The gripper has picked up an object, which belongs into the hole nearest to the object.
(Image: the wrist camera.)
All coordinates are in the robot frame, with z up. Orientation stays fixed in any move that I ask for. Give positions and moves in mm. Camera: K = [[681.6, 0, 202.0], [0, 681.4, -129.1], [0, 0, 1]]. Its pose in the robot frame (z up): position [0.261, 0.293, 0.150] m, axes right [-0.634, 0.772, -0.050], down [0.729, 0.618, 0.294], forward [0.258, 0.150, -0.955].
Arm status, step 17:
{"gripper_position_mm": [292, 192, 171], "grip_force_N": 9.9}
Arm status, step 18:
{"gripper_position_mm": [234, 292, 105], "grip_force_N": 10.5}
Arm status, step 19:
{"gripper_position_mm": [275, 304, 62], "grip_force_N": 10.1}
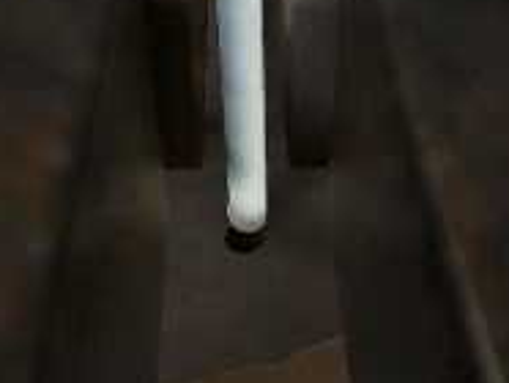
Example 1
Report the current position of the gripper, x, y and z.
[275, 304, 62]
